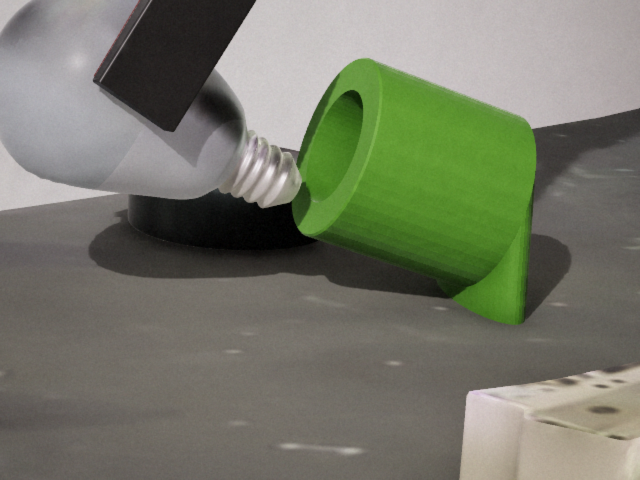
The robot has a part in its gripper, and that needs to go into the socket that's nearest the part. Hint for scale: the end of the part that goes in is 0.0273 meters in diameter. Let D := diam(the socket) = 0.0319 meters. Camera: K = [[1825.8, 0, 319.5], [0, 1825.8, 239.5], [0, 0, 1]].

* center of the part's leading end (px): [297, 191]
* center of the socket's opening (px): [334, 146]
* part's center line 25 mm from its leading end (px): [216, 149]
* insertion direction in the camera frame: [0.88, 0.30, 0.37]
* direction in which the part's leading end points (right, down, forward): [0.83, 0.42, 0.36]
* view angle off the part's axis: 70°
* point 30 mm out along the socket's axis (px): [232, 109]
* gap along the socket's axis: 6.1 mm
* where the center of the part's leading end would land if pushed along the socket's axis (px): [317, 198]
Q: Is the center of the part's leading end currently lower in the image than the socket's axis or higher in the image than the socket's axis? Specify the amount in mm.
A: lower, 14.5 mm
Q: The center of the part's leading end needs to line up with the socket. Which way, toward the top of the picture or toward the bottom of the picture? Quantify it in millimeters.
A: up, 14.5 mm
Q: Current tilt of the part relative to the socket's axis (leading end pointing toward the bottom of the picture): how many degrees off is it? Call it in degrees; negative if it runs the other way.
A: +8
